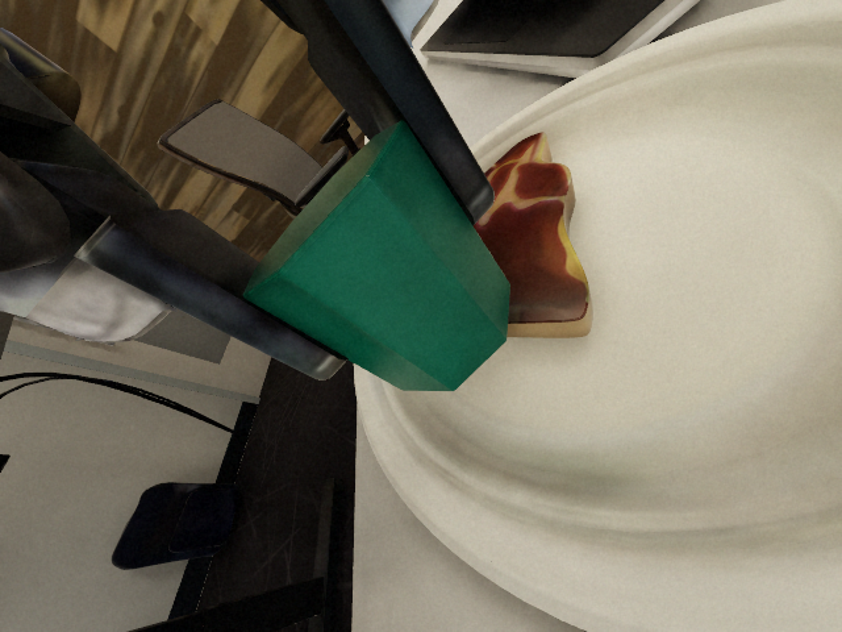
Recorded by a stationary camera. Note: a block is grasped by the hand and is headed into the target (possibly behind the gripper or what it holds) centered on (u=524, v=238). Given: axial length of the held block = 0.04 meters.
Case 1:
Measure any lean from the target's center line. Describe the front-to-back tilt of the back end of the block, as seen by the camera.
Leaning away from the camera
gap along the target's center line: 6.7 mm
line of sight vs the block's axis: 49°
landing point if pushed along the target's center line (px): (454, 334)
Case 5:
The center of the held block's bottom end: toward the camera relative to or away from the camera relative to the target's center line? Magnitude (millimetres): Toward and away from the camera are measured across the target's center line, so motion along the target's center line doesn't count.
toward, 13.5 mm
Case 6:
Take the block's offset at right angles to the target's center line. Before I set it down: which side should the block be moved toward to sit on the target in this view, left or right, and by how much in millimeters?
Right, 31.8 millimeters
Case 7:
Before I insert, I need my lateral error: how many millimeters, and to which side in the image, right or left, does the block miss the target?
31.8 mm, left
